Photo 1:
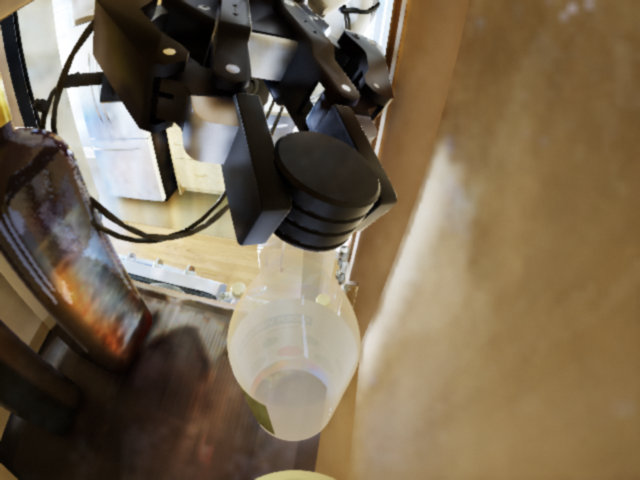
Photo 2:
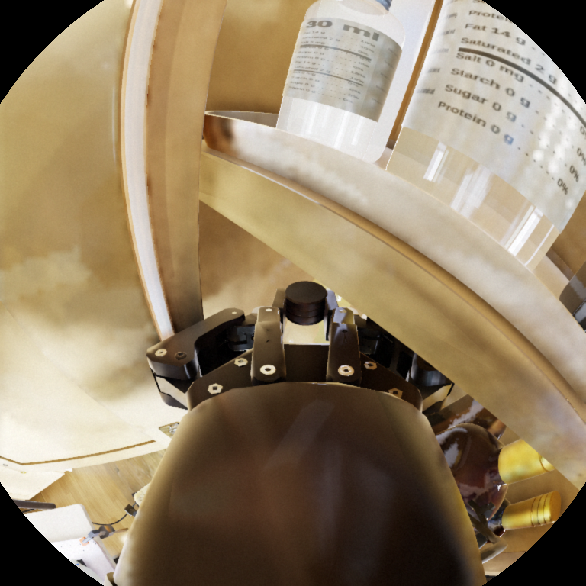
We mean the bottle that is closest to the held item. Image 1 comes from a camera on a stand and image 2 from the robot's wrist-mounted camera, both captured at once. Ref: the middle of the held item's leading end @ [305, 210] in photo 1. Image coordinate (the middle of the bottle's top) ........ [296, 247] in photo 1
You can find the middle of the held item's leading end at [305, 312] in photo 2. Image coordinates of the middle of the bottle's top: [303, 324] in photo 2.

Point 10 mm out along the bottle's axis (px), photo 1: [297, 223]
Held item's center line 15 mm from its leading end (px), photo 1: [326, 171]
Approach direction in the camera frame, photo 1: [-0.08, 0.72, 0.69]
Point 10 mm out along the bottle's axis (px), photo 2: [306, 316]
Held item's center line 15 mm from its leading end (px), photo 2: [305, 295]
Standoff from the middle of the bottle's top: 14.3 mm
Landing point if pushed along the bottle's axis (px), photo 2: [300, 324]
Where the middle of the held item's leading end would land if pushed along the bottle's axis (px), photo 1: [303, 245]
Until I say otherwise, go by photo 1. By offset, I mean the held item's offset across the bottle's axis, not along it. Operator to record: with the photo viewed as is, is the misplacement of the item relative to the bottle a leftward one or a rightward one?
Rightward
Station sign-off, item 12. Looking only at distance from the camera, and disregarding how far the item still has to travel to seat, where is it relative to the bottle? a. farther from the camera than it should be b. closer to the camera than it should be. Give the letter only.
a
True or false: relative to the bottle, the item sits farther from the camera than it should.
True
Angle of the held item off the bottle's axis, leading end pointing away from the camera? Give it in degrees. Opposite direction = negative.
5
